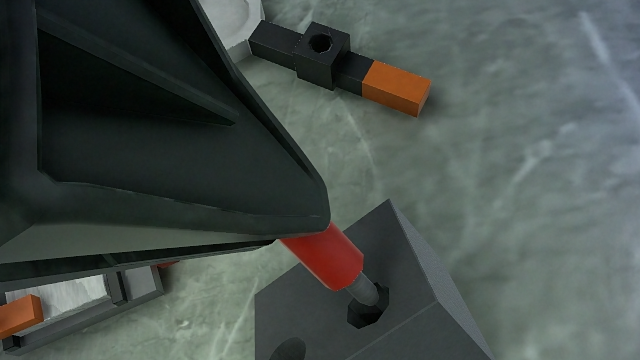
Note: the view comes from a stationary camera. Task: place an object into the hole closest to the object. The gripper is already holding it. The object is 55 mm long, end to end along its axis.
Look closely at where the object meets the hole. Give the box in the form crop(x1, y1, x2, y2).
crop(290, 200, 440, 350)
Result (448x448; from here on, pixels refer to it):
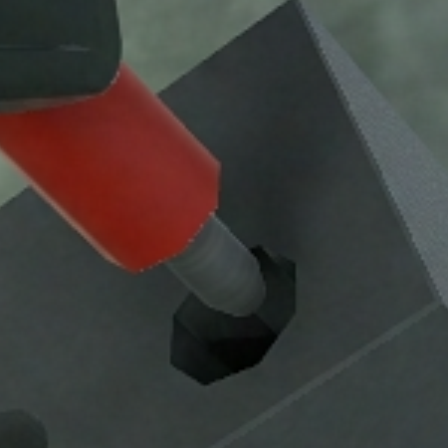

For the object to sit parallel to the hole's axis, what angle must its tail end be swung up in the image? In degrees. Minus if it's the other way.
0

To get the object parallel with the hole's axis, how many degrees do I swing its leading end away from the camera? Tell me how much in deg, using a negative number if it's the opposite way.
1

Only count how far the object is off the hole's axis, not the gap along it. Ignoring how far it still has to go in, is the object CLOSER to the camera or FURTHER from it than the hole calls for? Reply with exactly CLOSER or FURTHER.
CLOSER

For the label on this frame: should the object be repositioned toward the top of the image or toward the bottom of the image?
Bottom

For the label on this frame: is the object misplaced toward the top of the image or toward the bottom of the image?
Top

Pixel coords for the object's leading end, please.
(250, 300)

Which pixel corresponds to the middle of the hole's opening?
(232, 313)

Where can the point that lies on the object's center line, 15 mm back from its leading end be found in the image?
(150, 199)

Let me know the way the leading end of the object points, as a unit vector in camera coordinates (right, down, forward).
[0.62, 0.68, 0.40]

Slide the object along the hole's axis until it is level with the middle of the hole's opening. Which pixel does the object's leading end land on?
(262, 313)
